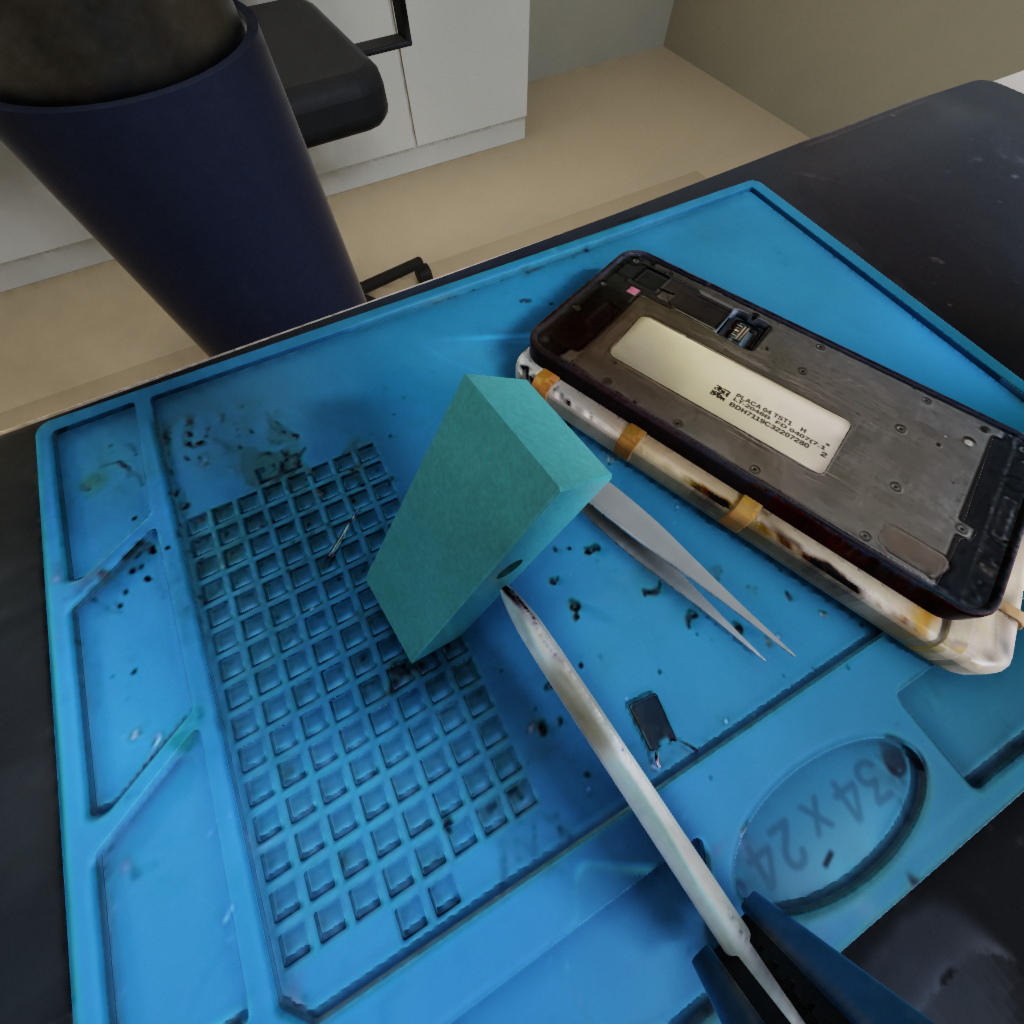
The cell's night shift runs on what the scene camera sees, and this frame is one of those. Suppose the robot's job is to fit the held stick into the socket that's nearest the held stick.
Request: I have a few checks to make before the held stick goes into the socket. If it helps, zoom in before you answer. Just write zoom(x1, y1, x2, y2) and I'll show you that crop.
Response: zoom(440, 530, 600, 690)
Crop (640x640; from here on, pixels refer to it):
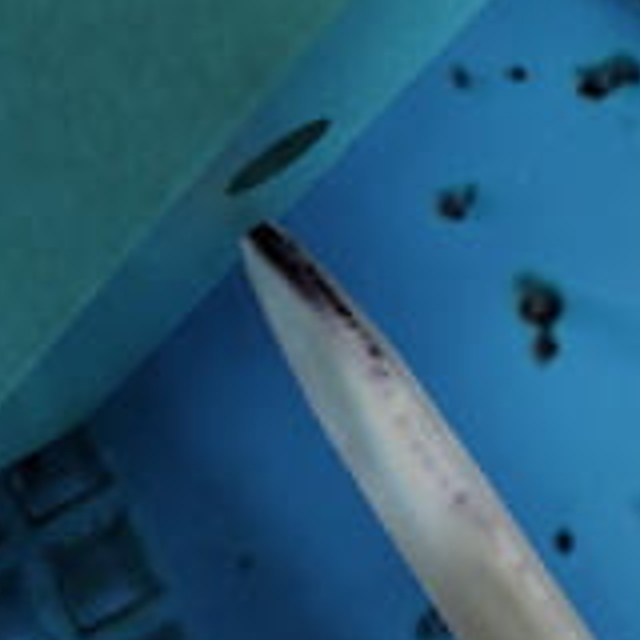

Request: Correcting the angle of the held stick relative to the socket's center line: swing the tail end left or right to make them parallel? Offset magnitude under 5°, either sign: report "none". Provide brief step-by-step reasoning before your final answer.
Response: Leading end at (253, 228)
20 mm back along its center line: (457, 537)
If it were straight, that would be at (465, 537)
The difference has a component of 8.1 px left
At about 18.72 px/mm, that's 8.1 / 18.72 = 0.4 mm
Its tail end leans asin(0.4 / 20) = 1° that way, so its leading end points right
So: none

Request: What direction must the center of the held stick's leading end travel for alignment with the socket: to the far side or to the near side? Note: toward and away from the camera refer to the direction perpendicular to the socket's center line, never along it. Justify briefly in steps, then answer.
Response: Leading end at (253, 228), socket at (279, 157)
Gap along the axis ≈ 0.7 mm
Pushed straight in, it lands at (246, 218)
Its miss has a component of 31.0 px to the far side
Scale that way ≈ 3.55 px/mm
Offset = 31.0 / 3.55 = 8.7 mm
So: near side

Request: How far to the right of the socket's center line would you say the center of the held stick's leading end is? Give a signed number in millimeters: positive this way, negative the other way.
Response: -3.4

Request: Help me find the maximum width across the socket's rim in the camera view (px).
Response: 128 px

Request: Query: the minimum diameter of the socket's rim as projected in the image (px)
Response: 26 px

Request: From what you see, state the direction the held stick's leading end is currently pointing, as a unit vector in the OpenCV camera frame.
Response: [-0.56, -0.80, 0.20]

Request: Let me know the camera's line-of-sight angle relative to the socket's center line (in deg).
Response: 78°
